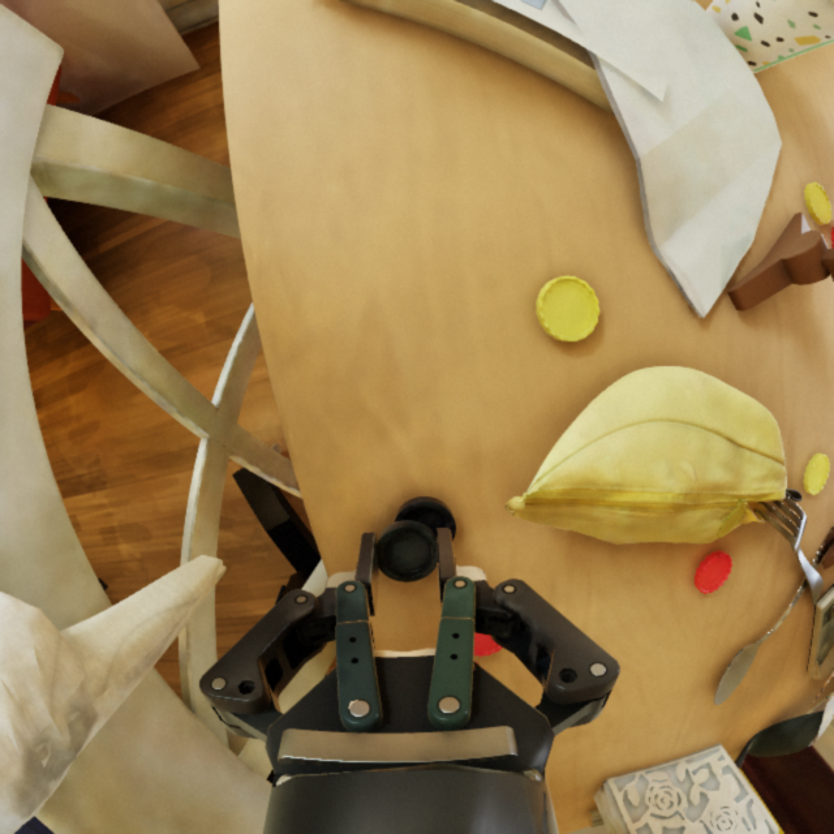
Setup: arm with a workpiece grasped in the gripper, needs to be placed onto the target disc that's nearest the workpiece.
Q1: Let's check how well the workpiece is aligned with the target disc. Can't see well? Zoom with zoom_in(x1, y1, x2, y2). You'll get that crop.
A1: zoom_in(310, 450, 490, 630)
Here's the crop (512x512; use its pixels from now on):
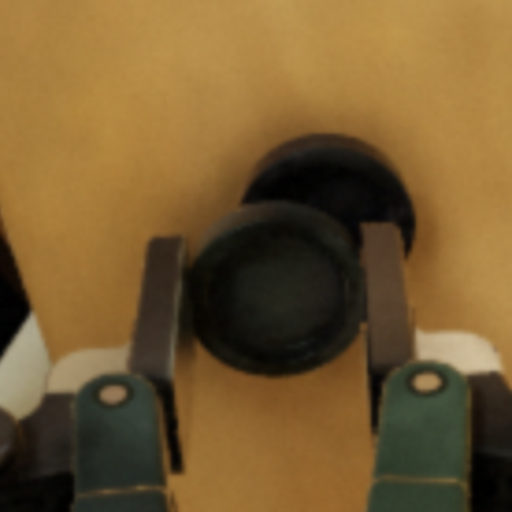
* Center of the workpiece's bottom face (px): (275, 281)
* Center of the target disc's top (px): (325, 230)
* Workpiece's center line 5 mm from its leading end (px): (276, 294)
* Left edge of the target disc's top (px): (234, 237)
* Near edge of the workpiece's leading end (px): (269, 200)
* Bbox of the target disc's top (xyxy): [235, 148, 415, 308]
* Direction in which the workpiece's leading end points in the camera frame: [-0.05, -0.19, 0.98]
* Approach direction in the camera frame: [-0.04, -0.19, 0.98]
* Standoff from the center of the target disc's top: 3.1 mm
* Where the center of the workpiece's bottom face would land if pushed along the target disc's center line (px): (275, 272)

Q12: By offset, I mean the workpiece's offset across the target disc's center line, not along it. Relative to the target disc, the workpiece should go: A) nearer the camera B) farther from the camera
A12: A

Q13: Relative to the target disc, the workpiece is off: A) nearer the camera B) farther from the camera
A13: B

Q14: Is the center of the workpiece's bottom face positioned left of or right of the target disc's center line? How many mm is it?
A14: 9.3 mm left

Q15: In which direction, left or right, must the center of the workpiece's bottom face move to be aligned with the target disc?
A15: Right
